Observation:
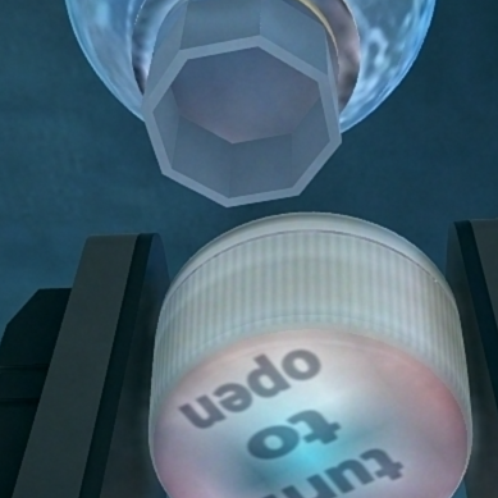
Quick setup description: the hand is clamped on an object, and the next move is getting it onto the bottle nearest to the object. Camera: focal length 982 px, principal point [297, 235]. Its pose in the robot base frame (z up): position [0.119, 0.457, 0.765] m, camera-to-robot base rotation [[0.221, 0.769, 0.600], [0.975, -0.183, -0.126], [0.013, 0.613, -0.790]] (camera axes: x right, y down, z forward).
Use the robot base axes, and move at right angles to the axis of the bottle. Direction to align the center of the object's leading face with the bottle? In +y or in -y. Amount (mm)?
6.4 mm -y
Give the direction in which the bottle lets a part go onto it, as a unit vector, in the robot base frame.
[0.00, 0.00, -1.00]
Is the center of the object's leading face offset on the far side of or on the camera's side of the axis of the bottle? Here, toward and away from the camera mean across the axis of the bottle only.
Far side
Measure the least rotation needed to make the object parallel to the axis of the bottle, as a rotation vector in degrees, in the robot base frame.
[0, 6, 0]
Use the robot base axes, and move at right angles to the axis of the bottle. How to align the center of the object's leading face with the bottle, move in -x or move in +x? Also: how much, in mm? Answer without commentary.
6.9 mm -x
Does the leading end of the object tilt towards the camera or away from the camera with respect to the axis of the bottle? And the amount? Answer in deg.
5.7 degrees away
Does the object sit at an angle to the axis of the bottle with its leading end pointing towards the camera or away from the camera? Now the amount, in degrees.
5.7 degrees away
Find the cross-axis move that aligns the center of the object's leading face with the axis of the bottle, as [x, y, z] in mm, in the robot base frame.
[-6.9, -6.4, 0.0]
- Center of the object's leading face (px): [309, 339]
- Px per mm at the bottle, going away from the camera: 6.8
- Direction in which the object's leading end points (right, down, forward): [0.01, -0.53, 0.85]
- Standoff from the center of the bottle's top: 33.4 mm
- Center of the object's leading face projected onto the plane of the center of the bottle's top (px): [303, 160]
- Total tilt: 5.8 degrees
